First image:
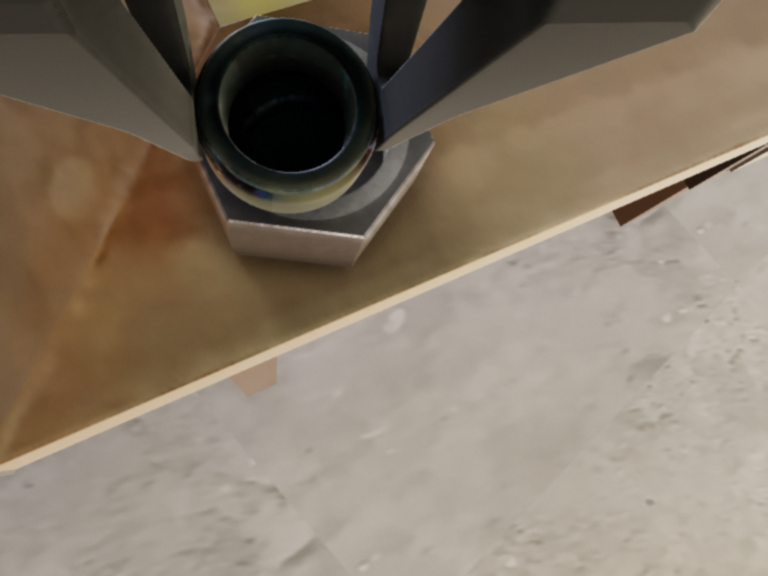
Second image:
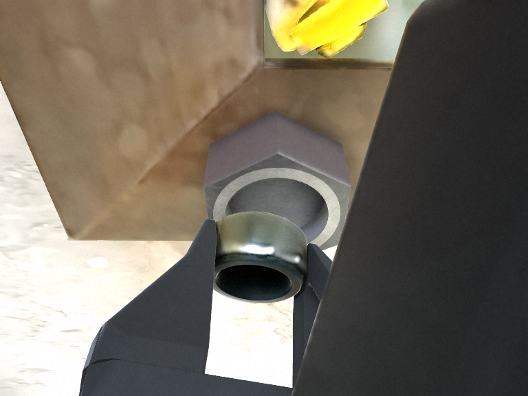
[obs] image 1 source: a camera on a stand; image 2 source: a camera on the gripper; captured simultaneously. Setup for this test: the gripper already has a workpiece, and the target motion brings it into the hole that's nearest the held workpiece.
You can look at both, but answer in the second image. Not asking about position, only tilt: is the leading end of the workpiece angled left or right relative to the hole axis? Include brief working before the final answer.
Leading end at (257, 238)
10 mm back along its center line: (255, 263)
If it were straight, that would be at (257, 260)
The difference has a component of 2.2 px left
At about 2.9 px/mm, that's 2.2 / 2.9 = 0.8 mm
Its rear end leans asin(0.8 / 10) = 5° that way, so its leading end points right
Answer: Right
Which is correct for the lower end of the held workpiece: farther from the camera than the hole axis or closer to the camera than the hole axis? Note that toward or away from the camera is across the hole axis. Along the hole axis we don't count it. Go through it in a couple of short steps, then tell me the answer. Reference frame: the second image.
The second image: leading end at (257, 238), hole at (276, 217)
The first image: leading end at (287, 130), hole at (308, 122)
Let g be the gap along the axis, d the offset away from the second image's camera, and s the offset to the right in the second image
s ≈ -6.9 mm
In the second image it looks 7.4 mm out along the axis: 0.7 g + 0.71 d + 0.02 s = 7.4
In the first image it looks -2.3 mm out along the axis: 0.46 g - 0.77 d + 0.44 s = -2.3
Solving: g = 7.3 mm, d = 3.4 mm
Answer: Farther
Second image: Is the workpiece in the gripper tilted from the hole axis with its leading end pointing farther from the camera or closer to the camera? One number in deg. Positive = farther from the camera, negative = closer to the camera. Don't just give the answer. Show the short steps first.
Leading end at (257, 238)
10 mm back along its center line: (255, 263)
If it were straight, that would be at (257, 260)
The difference has a component of 3.3 px farther from the camera
At about 1.88 px/mm, that's 3.3 / 1.88 = 1.8 mm
Its rear end leans asin(1.8 / 10) = 10° that way, so its leading end points closer to the camera
Answer: -10
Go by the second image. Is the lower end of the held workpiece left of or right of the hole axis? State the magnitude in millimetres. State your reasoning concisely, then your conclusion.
Leading end at (257, 238), hole at (276, 217)
Gap along the axis ≈ 7.2 mm
Pushed straight in, it lands at (258, 224)
Its miss has a component of 18.7 px left
Scale that way ≈ 2.71 px/mm
Offset = 18.7 / 2.71 = 6.9 mm
Answer: Left, 6.9 mm
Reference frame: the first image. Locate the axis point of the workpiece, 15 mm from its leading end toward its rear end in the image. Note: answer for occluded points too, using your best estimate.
(288, 108)
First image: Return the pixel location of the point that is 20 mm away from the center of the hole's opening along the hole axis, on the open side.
(313, 73)
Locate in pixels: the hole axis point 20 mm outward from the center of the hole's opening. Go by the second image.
(277, 259)
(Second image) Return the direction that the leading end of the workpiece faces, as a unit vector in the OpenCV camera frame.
[0.07, -0.79, 0.61]
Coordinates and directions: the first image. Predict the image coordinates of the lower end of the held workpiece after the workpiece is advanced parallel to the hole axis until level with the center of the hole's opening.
(286, 146)
